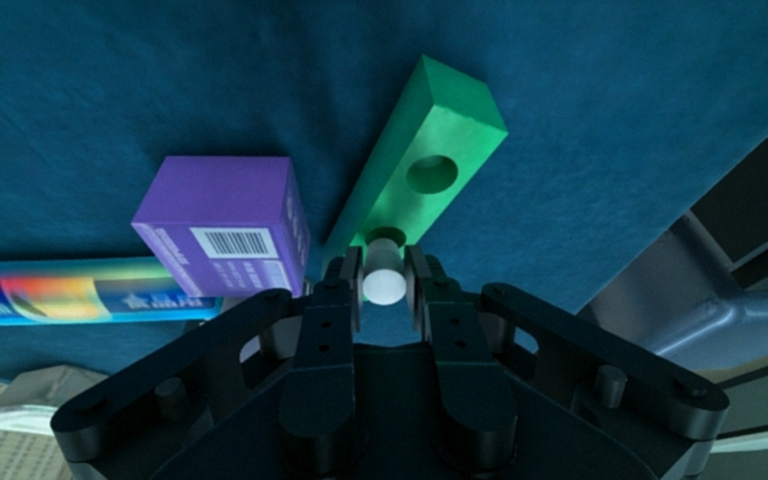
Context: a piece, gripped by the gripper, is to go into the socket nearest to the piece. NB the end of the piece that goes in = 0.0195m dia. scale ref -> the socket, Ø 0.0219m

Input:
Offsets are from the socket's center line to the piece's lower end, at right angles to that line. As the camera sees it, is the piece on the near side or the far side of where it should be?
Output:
the far side
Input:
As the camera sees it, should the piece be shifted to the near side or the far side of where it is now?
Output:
the near side
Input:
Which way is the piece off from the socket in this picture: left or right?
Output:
left
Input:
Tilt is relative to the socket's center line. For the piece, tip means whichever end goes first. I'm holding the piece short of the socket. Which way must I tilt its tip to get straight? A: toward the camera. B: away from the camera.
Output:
A
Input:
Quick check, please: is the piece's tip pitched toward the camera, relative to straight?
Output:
No
